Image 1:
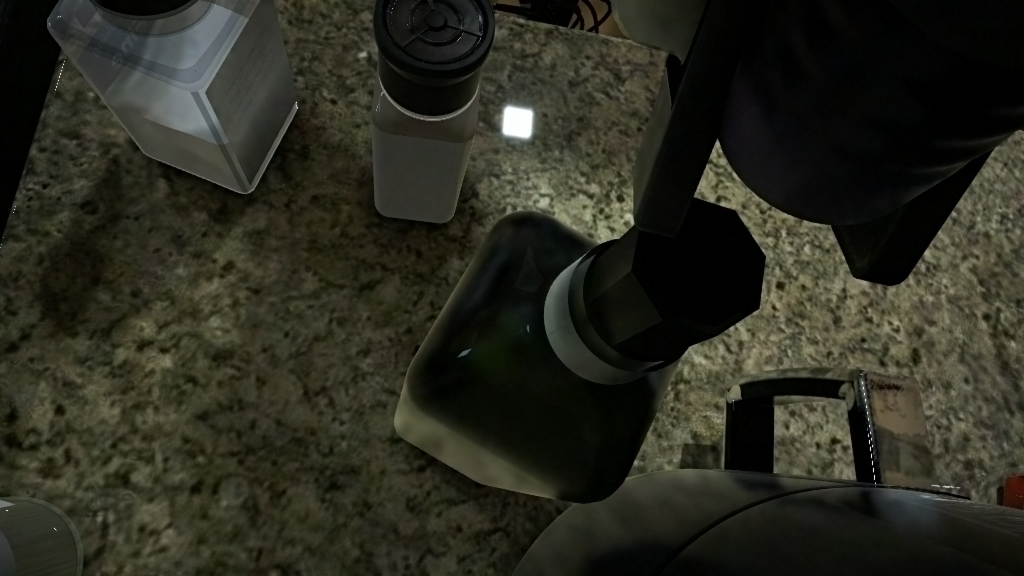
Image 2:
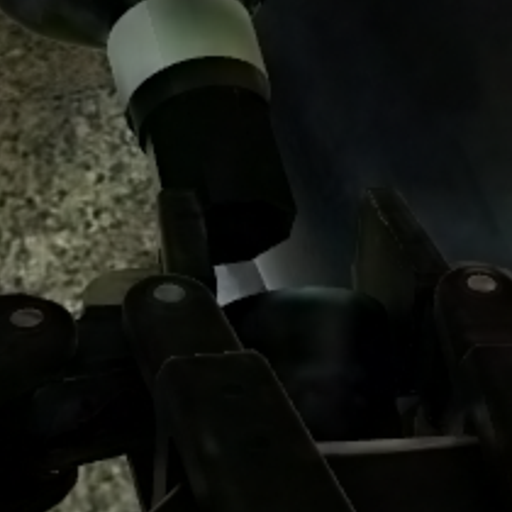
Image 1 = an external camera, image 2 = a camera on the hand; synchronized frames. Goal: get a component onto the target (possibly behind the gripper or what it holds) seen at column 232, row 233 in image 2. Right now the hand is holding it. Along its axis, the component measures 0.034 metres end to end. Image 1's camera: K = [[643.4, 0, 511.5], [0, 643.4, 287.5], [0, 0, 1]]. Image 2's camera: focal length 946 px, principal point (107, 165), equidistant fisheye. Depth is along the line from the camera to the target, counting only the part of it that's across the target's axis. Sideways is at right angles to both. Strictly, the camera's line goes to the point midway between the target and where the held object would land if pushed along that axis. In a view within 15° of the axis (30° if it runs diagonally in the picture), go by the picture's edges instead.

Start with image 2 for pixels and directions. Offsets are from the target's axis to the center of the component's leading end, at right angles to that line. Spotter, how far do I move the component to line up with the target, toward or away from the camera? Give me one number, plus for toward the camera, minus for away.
-13 mm
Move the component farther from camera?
Yes
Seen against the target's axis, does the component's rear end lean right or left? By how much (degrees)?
9.0° left
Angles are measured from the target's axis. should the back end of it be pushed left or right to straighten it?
right
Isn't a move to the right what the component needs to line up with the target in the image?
No
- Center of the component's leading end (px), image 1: (822, 123)
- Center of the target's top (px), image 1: (700, 263)
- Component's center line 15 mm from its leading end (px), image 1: (884, 59)
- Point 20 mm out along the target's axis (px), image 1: (764, 222)
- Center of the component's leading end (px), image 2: (293, 327)
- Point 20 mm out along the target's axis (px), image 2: (256, 328)
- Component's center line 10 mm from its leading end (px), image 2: (298, 385)
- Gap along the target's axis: 27 mm
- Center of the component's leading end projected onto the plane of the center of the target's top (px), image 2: (256, 190)
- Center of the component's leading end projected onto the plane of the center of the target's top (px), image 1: (726, 197)
